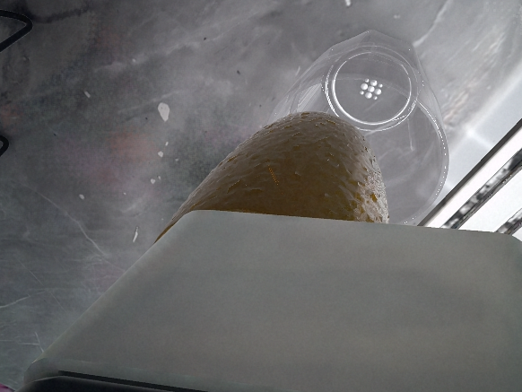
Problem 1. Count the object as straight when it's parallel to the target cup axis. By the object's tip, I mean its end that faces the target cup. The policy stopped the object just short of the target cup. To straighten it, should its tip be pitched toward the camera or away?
Its tip should be pitched away from the camera.
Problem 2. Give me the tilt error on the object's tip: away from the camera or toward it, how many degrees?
Toward the camera, 2°
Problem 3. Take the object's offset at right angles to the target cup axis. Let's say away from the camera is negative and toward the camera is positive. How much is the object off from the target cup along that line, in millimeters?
+1.7 mm
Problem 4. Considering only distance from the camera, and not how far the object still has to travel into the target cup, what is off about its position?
It is too close to the camera
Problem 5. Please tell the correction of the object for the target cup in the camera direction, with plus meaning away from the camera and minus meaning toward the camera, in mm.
+1.7 mm
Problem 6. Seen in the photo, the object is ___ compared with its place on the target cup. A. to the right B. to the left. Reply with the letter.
B
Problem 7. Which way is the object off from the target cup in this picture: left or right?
left
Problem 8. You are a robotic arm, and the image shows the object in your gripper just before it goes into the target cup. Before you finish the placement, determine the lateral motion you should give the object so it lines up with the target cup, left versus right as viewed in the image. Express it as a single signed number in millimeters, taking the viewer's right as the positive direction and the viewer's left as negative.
+14.1 mm
